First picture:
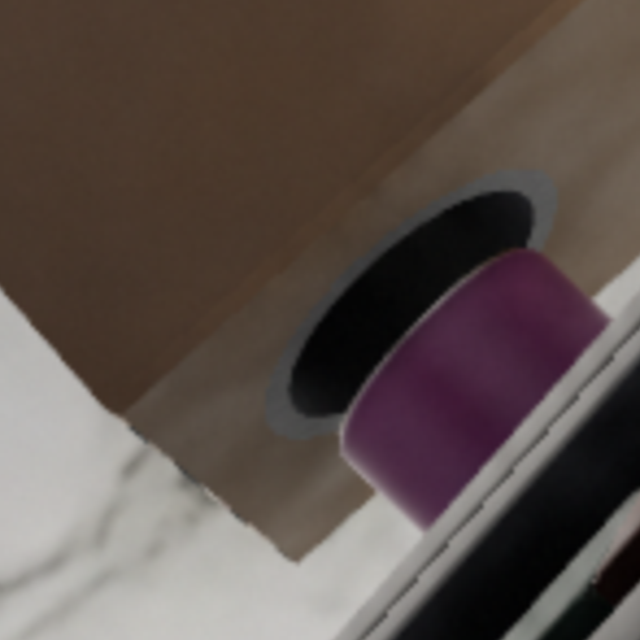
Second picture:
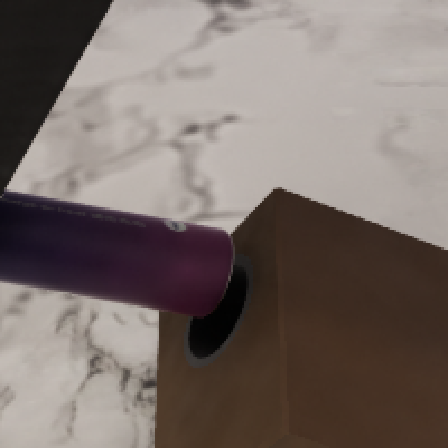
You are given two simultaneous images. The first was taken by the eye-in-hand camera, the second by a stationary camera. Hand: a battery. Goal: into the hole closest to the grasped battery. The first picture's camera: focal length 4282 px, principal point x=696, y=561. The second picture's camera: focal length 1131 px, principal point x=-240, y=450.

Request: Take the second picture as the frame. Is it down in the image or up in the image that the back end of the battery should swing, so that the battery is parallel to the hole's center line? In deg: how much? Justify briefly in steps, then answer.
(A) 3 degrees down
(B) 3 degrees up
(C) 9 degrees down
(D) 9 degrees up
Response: Leading end at x=217, y=274
20 mm back along its center line: x=44, y=243
If it were straight, that would be at x=55, y=216
The difference has a component of 29.3 px down in the image
At about 9.19 px/mm, that's 29.3 / 9.19 = 3.2 mm
Its back end leans asin(3.2 / 20) = 9° that way, so its leading end points up in the image
=> D

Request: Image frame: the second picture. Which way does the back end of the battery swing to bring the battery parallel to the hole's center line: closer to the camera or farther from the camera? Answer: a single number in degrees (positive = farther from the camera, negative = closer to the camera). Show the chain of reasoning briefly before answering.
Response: If it were straight, the battery would be seen about 66° from end-on
It's seen about 69° from end-on
Its back end leans 69 - 66 = 3° farther from the camera, so its leading end points closer to the camera
=> -3

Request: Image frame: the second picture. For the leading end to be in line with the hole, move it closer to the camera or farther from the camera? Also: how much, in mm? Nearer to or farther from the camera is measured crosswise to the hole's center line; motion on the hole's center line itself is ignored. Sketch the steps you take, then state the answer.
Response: The second picture: leading end at x=217, y=274, hole at x=217, y=311
The first picture: leading end at x=426, y=340, hole at x=412, y=305
Let g be the gap along the axis, d the offset away from the second picture's camera, and s the offset downward in the second picture
s ≈ -3.9 mm
In the second picture it looks 1.6 mm out along the axis: 0.91 g + 0.42 d + 0.01 s = 1.6
In the first picture it looks -0.5 mm across the axis (right is positive): -0.73 d + 0.68 s = -0.5
Solving: g = 3.2 mm, d = -2.9 mm
=> Farther, 2.9 mm

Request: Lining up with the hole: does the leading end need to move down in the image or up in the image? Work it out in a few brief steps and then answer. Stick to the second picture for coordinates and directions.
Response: Leading end at x=217, y=274, hole at x=217, y=311
Gap along the axis ≈ 3.2 mm
Pushed straight in, it lands at x=242, y=283
Its miss has a component of 34.6 px up in the image
Scale that way ≈ 8.96 px/mm
Offset = 34.6 / 8.96 = 3.9 mm
=> Down
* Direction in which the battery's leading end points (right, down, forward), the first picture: [-0.72, -0.68, 0.13]
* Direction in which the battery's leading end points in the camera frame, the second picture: [0.98, 0.17, 0.02]
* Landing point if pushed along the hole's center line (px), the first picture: x=370, y=278

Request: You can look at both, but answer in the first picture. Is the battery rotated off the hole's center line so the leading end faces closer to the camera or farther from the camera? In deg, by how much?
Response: Closer, 8 degrees

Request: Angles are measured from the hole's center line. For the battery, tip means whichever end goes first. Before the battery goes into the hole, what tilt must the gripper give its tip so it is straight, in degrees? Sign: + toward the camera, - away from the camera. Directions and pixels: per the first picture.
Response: -8°
